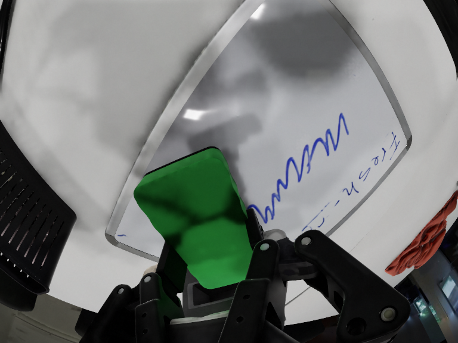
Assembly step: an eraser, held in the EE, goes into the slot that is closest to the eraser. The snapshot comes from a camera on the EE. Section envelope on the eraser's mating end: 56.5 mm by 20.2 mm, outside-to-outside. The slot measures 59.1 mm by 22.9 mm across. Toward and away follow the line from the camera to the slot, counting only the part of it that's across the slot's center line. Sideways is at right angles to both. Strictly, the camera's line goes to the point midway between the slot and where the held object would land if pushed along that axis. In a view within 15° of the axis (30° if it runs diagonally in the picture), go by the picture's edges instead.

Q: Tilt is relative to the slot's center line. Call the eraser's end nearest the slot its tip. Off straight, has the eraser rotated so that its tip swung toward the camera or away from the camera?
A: Toward the camera

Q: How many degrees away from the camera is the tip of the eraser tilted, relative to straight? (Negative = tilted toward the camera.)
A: -4°

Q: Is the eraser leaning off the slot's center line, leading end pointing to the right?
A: No

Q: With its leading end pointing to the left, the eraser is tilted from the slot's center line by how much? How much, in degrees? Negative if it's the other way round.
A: 8

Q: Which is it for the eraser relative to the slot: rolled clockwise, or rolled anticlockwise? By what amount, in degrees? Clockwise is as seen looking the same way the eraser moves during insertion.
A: 0°

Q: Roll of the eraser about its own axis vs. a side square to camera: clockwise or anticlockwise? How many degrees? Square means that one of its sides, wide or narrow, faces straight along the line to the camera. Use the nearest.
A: 20° clockwise

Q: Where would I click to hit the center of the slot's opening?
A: (221, 287)

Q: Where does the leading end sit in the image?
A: (236, 273)

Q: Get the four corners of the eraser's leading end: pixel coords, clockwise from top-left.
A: (209, 272), (262, 256), (267, 274), (209, 290)

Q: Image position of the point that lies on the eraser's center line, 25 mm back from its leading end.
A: (225, 256)

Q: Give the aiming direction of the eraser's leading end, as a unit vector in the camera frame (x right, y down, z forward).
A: [0.36, 0.84, 0.41]

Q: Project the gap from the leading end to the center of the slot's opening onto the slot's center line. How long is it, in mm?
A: 9.9 mm

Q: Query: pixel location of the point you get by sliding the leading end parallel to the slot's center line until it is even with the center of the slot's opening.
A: (241, 278)

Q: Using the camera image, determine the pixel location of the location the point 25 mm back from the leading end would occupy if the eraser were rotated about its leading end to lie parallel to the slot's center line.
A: (223, 260)
